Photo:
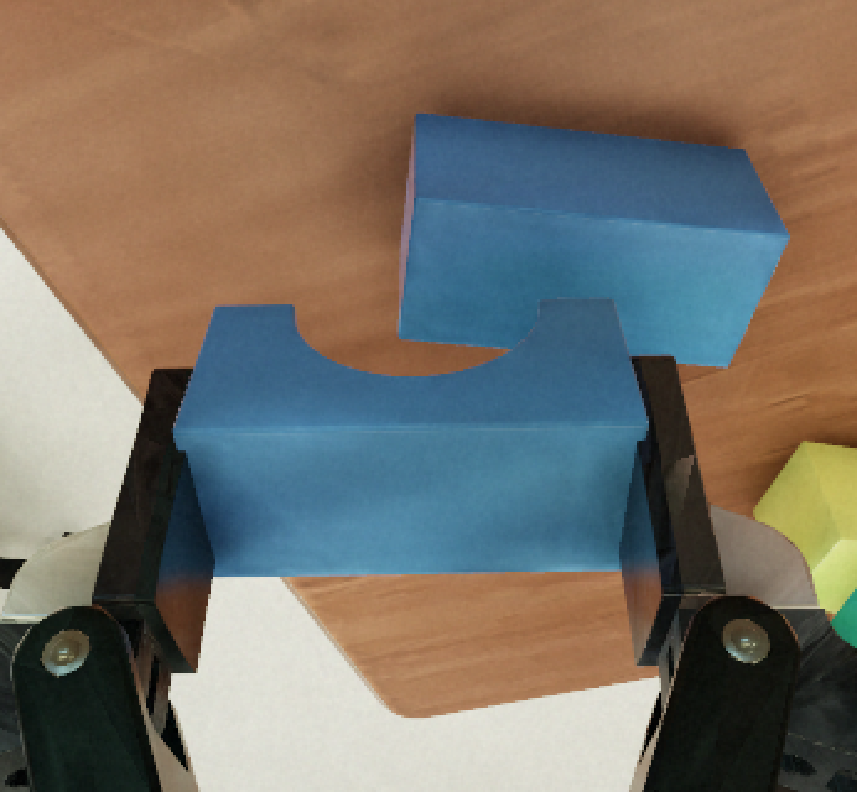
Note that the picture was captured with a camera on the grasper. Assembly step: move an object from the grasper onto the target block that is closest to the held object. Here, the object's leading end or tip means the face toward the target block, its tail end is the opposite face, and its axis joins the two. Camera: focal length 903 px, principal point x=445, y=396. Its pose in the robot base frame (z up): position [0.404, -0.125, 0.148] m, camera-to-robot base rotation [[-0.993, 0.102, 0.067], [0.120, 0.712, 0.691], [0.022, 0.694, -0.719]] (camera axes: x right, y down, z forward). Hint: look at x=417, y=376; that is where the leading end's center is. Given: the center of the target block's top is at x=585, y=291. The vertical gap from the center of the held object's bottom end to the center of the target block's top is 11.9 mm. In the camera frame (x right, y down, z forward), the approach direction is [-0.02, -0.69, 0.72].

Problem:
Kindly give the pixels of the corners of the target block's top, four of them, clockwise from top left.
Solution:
x=412, y=196, x=794, y=234, x=730, y=370, x=395, y=342
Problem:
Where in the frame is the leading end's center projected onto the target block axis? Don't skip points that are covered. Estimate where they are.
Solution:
x=596, y=337
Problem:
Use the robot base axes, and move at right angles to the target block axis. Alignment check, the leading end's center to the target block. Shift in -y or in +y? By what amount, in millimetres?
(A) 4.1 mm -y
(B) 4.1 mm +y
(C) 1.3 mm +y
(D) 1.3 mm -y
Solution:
A
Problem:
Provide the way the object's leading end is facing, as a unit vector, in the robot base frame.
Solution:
[0.00, 0.09, -1.00]
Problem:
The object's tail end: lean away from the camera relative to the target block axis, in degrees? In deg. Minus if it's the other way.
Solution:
-5
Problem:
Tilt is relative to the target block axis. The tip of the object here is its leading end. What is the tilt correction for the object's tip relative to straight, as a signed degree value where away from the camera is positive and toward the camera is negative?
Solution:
-5°
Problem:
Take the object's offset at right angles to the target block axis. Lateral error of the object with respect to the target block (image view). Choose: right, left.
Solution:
Left
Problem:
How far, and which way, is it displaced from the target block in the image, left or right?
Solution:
28.7 mm left
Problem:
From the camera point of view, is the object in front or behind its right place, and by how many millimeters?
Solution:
Behind, 4.0 mm
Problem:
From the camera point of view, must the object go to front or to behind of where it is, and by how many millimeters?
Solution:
To front, 4.0 mm
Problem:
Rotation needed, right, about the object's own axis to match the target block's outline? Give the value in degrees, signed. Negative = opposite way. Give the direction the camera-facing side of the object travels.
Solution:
8
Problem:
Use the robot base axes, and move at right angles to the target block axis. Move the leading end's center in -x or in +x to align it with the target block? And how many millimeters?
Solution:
28.6 mm -x
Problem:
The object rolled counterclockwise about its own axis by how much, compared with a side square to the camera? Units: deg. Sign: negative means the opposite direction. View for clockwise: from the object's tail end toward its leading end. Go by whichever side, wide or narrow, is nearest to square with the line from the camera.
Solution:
3
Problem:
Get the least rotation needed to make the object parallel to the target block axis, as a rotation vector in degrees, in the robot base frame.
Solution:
[-5, 0, 0]
